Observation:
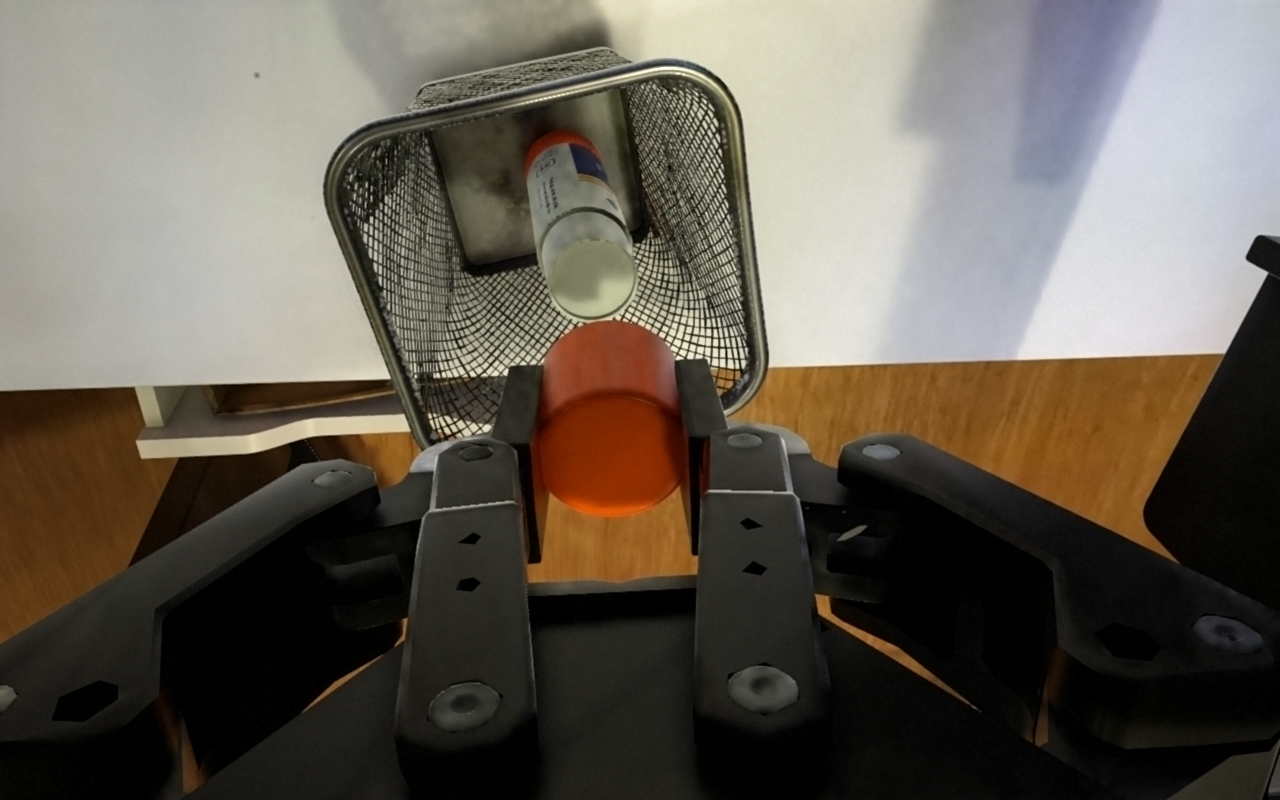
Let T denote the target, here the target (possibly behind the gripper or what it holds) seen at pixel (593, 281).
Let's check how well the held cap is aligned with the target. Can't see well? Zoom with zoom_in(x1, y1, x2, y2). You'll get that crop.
zoom_in(310, 70, 770, 530)
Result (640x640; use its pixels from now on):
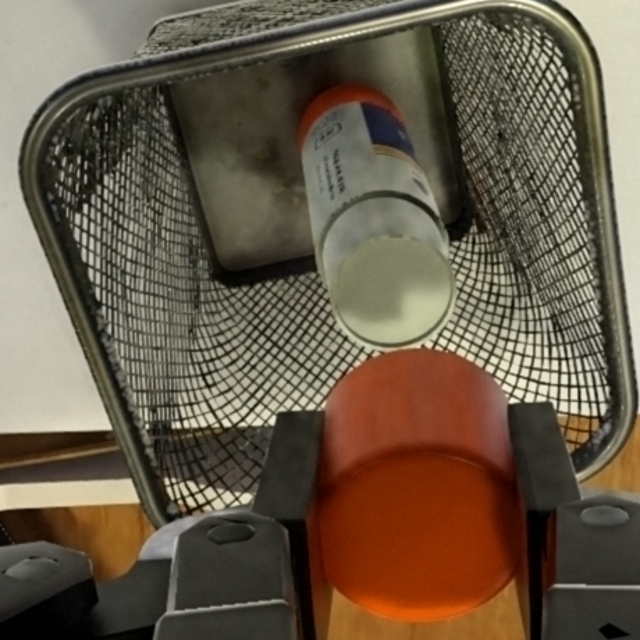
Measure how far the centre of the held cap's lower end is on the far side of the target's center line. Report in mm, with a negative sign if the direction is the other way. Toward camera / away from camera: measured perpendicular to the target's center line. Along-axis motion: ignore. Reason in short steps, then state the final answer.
Leading end at (417, 434), target at (393, 294)
Gap along the axis ≈ 64.9 mm
Pushed straight on, it lands at (374, 256)
Its miss has a component of 41.1 px nearer to the camera
Scale that way ≈ 5.0 px/mm
Offset = 41.1 / 5.0 = 8.2 mm
=> -8.2
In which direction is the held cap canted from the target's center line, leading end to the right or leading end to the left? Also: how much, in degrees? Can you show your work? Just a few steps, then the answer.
Leading end at (417, 434)
20 mm back along its center line: (420, 516)
If it were straight, that would be at (437, 514)
The difference has a component of 16.3 px to the left
At about 7.92 px/mm, that's 16.3 / 7.92 = 2.1 mm
Its tail end leans asin(2.1 / 20) = 6° that way, so its leading end points to the right
=> right, 6°
